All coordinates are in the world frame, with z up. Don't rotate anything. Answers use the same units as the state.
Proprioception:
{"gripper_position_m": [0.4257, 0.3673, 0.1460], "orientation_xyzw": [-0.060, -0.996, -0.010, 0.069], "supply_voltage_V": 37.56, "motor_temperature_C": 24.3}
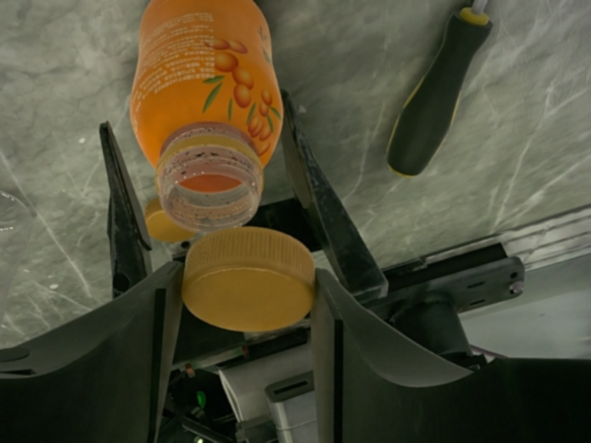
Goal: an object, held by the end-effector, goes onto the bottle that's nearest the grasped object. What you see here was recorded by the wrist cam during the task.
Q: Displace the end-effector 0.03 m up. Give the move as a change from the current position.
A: [0.0000, 0.0000, 0.0300]
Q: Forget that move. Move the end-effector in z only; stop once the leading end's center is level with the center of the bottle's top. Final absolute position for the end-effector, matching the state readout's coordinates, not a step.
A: [0.4257, 0.3673, 0.1147]
